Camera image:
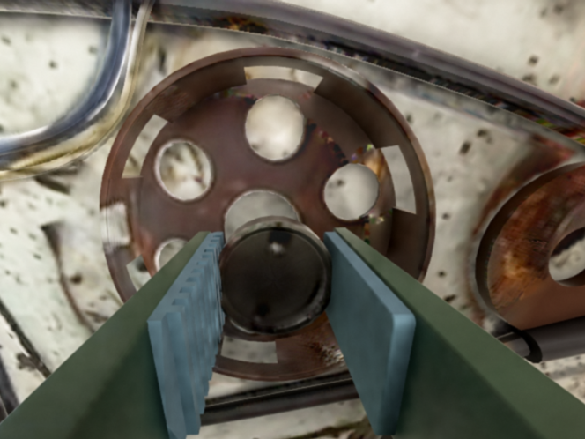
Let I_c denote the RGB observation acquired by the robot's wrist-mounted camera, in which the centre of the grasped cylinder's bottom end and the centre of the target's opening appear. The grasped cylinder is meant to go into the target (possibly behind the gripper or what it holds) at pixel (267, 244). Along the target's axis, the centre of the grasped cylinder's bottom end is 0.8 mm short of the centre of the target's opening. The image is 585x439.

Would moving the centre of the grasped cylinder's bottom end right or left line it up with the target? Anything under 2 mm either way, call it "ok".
ok

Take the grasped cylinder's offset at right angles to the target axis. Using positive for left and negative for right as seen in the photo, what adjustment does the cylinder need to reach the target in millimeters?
+1.0 mm

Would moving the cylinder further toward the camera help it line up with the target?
Yes

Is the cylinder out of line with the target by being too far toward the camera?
No
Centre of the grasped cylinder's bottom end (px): [272, 268]
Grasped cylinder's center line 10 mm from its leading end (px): [273, 281]
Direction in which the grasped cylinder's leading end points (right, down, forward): [0.01, -0.30, 0.95]
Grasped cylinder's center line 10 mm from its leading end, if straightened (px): [273, 281]
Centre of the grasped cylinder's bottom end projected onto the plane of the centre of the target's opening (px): [272, 267]
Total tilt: 0 deg
